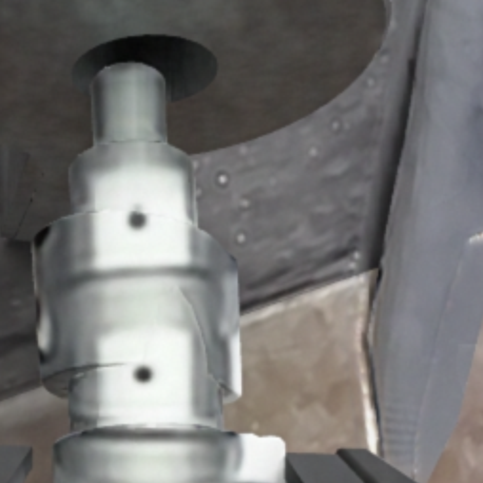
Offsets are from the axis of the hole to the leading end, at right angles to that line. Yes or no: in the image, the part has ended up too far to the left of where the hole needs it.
Yes
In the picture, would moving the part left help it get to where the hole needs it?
No
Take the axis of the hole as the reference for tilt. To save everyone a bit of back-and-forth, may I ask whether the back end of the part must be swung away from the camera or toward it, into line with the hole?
Away
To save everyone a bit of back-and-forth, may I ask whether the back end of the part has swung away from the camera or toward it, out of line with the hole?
Toward
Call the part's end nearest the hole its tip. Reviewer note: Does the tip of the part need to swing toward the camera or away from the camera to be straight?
The tip needs to swing 4° toward the camera.
